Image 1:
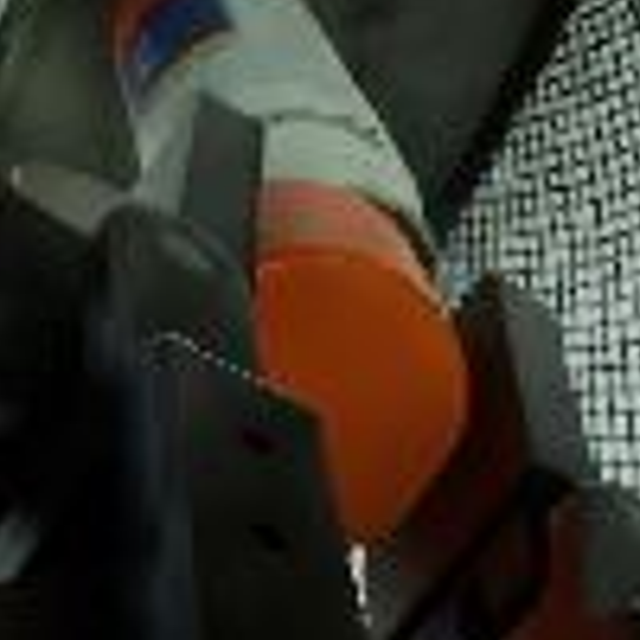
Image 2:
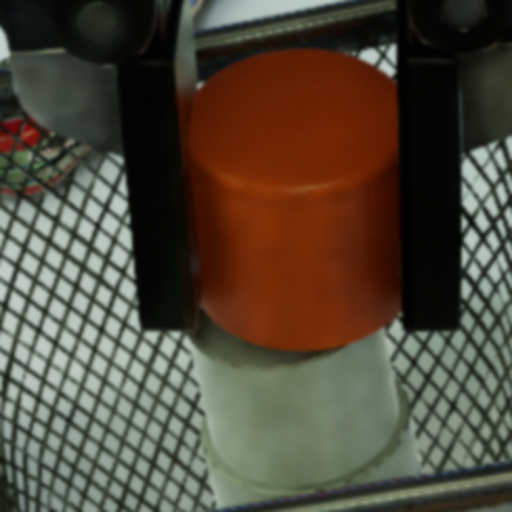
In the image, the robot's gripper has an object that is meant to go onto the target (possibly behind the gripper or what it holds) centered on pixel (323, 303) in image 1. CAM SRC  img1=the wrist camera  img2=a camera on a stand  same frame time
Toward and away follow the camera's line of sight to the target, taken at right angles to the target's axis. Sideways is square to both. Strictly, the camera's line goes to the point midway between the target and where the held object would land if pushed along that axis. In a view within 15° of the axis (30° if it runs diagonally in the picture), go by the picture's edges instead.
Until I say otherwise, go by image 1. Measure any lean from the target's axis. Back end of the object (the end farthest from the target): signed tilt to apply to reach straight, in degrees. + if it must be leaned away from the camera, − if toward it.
7°
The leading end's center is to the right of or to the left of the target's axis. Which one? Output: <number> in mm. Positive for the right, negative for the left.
-4.2
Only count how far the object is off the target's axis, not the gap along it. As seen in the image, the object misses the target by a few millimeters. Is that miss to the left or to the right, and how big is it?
To the left, 4.2 mm
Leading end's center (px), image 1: (281,320)
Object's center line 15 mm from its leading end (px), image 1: (294,370)
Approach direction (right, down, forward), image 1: [-0.06, -0.41, 0.91]
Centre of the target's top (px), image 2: (280,305)
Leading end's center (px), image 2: (305,274)
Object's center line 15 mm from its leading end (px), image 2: (299,182)
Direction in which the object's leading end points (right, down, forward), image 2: [0.12, 0.74, 0.66]
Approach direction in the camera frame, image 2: [0.22, 0.77, 0.60]
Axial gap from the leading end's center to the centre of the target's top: 2.3 mm
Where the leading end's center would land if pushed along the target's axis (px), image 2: (308,288)
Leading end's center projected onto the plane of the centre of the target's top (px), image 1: (277,310)
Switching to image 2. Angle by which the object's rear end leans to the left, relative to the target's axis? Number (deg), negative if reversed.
-6
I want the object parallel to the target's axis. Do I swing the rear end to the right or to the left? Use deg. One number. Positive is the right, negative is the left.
-6
